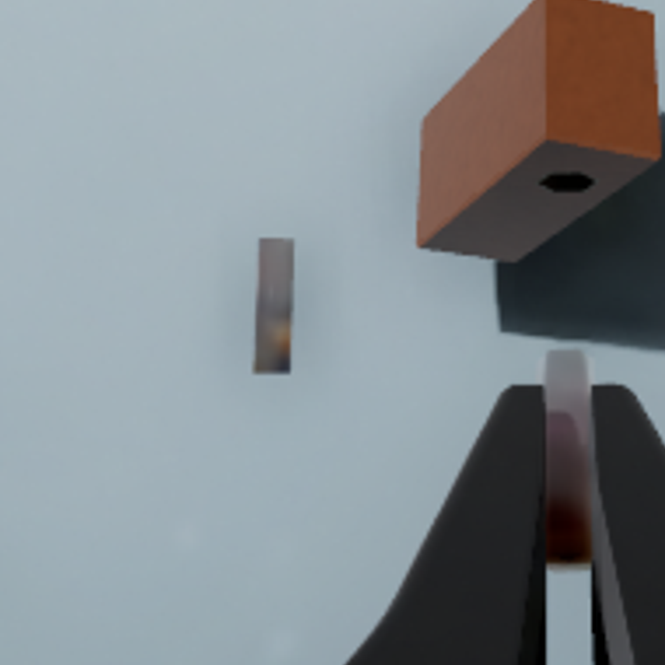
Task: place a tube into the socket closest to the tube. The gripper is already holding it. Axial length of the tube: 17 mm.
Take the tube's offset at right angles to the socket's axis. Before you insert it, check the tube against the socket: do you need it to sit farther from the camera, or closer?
Farther
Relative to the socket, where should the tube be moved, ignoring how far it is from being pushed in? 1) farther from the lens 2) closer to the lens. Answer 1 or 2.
1
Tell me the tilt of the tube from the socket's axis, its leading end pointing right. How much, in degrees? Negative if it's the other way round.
0
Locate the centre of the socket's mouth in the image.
[567, 182]
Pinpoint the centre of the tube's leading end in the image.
[565, 360]
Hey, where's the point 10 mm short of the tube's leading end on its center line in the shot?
[567, 475]
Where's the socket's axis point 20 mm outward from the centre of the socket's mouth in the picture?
[569, 387]
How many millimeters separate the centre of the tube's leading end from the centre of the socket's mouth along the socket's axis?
20 mm
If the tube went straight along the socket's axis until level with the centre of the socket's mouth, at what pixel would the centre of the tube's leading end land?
[563, 151]
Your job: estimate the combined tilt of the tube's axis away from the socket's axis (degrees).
12
